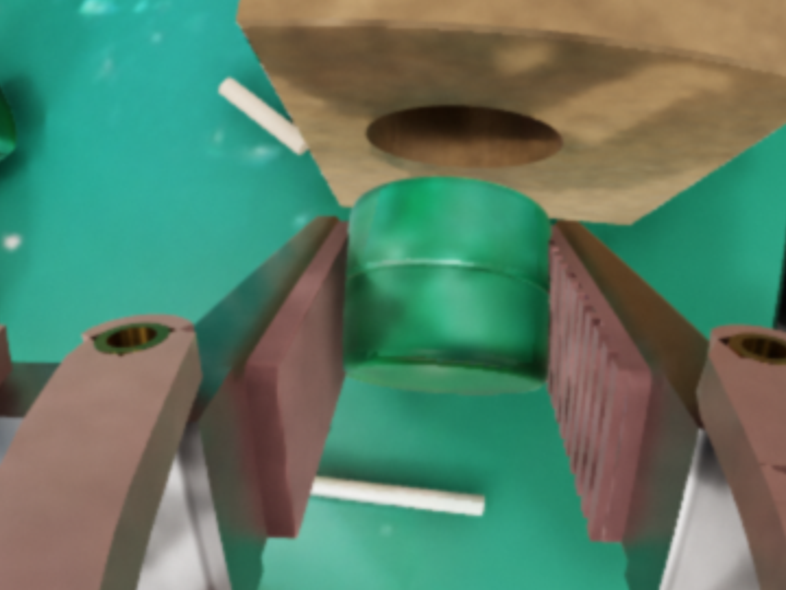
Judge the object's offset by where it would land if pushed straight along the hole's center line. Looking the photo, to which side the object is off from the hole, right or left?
Left

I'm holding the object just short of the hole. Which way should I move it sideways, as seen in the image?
Right.

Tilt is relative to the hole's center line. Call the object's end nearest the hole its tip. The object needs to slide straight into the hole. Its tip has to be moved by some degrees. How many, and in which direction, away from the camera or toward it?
10 degrees, toward the camera.

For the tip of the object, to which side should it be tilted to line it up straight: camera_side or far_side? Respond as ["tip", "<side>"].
["tip", "camera_side"]

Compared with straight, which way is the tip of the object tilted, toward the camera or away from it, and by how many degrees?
Away from the camera, 10°

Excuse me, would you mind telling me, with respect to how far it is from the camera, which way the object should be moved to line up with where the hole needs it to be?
Farther from the camera

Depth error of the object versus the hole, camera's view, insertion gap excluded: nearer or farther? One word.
nearer
